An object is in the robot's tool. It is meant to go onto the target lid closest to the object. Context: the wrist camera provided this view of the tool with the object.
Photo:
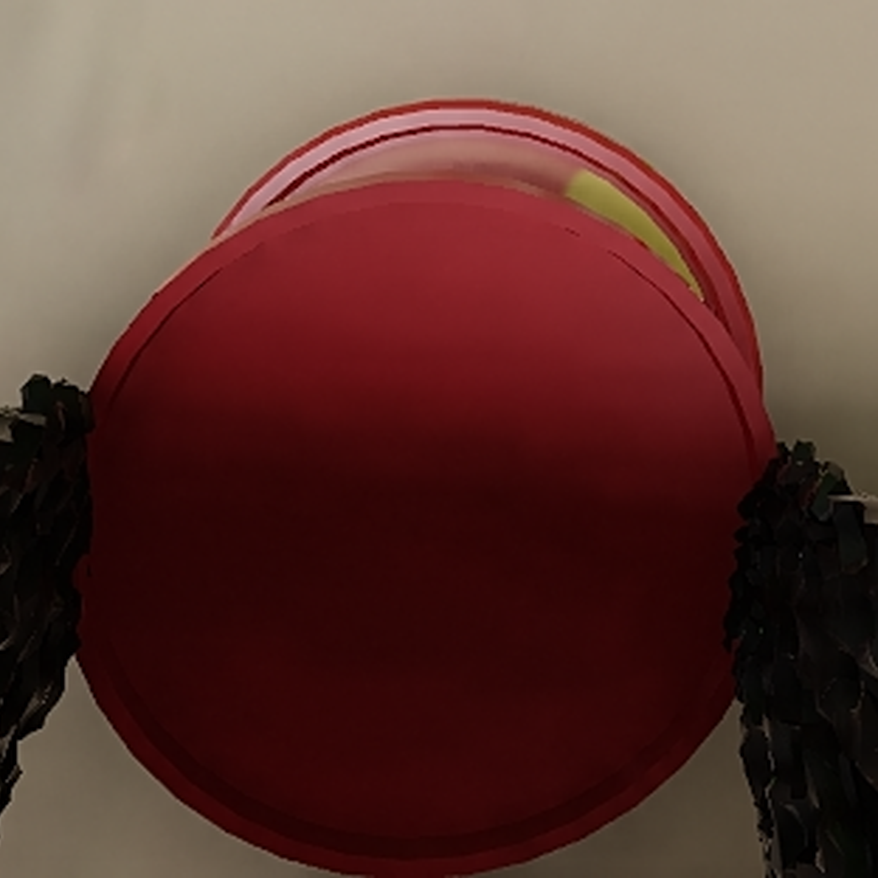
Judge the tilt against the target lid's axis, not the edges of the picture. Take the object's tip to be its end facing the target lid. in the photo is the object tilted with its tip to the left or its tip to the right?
left
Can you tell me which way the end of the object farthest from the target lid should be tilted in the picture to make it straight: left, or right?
Left
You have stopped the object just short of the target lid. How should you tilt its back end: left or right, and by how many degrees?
Left, 8.1°
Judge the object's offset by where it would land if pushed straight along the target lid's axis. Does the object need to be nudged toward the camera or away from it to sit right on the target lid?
Toward it
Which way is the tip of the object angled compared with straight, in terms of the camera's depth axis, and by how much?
Toward the camera, 1.7°
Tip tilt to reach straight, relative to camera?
1.7° away from the camera.
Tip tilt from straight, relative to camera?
1.7° toward the camera.
